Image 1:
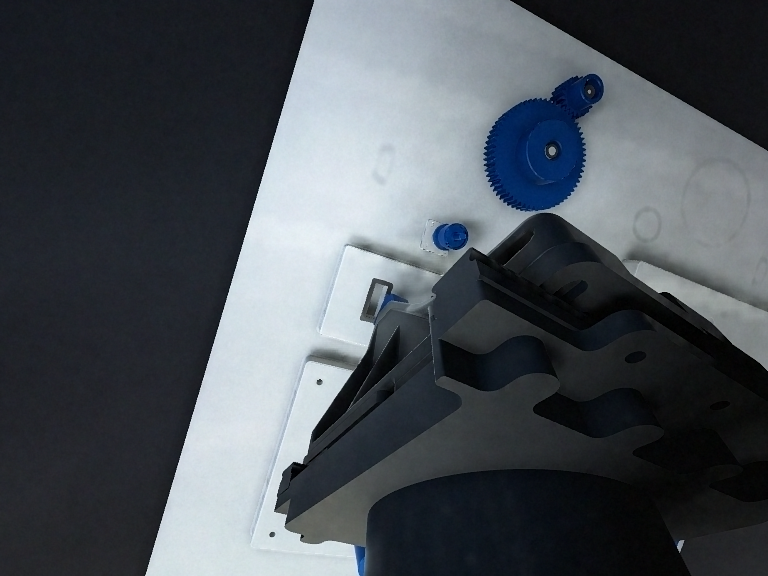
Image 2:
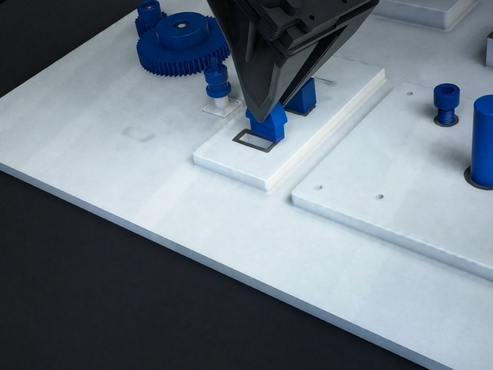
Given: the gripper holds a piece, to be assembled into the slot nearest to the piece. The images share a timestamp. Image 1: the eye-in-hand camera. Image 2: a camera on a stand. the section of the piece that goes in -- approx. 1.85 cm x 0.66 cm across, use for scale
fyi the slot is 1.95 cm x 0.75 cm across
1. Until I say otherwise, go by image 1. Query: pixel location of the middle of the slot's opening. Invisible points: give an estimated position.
(376, 301)
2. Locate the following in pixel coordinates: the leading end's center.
(385, 311)
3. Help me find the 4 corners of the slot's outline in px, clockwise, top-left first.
(375, 282), (388, 286), (377, 320), (365, 316)
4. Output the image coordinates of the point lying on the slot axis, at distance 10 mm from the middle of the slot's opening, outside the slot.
(380, 304)
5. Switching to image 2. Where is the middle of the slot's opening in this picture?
(255, 140)
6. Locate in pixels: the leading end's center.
(267, 134)
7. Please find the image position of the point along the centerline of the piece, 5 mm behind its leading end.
(267, 126)
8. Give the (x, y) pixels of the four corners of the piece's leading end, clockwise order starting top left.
(251, 131), (259, 126), (284, 137), (276, 143)
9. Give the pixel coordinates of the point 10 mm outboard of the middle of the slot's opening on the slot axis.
(253, 124)
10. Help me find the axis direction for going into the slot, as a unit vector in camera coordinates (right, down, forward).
[0.14, 0.77, 0.63]
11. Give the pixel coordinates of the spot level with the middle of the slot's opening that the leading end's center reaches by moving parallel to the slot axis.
(267, 136)
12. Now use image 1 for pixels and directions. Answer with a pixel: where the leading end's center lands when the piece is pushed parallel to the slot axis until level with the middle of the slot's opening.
(384, 310)
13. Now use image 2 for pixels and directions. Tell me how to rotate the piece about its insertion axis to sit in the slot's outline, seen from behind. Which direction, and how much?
Counterclockwise, 7.1 degrees
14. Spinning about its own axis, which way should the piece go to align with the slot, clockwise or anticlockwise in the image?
It should go anticlockwise.
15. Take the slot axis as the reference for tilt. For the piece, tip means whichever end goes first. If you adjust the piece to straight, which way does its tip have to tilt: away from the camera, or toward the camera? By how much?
Away from the camera, 3.2 degrees
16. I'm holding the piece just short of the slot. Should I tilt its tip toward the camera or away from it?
Away from the camera.
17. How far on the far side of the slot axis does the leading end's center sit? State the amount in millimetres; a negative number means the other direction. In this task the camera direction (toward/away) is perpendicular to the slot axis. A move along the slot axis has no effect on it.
1.9
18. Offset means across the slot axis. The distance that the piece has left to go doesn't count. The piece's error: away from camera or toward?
Away from the camera.
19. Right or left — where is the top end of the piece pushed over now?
It is pushed over to the right.
